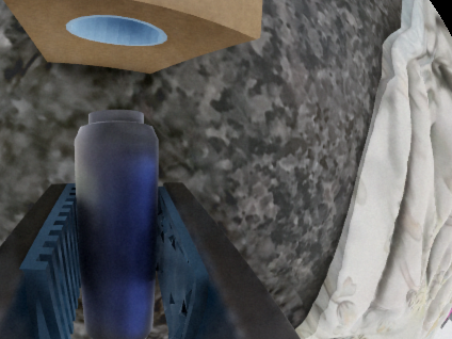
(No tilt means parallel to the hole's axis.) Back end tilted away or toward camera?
toward
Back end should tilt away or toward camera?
away
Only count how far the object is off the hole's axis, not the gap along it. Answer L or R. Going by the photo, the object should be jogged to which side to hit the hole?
L
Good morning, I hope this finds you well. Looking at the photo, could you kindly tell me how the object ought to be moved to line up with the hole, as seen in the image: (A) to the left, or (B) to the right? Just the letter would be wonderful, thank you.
A
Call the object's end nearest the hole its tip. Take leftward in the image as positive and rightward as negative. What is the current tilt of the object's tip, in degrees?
7°
